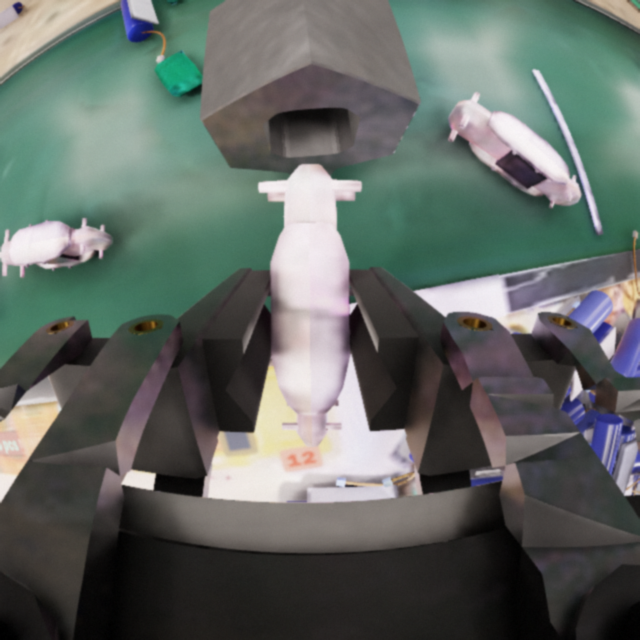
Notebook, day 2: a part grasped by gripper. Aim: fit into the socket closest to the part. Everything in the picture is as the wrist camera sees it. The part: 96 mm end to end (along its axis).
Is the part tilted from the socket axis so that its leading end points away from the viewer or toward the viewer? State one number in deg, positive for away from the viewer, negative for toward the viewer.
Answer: -9
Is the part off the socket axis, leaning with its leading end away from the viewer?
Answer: No
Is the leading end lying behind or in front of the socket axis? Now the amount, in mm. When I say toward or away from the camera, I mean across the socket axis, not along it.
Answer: 3.6 mm in front
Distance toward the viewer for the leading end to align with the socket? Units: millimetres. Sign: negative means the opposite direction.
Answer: -3.6
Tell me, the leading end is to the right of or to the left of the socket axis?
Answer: Left
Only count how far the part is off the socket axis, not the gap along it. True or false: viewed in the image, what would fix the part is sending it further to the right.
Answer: True
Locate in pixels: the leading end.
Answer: (310, 169)
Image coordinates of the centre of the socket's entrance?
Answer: (311, 135)
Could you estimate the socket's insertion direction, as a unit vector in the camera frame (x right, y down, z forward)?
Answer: [-0.10, -0.99, -0.04]
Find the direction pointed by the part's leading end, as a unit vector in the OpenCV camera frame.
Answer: [0.00, -0.98, -0.21]
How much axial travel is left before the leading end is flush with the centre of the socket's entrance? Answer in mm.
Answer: 15.3 mm
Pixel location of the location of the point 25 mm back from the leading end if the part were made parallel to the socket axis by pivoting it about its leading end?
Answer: (317, 242)
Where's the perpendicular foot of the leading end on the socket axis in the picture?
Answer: (315, 173)
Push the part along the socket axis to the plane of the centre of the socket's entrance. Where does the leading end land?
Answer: (306, 130)
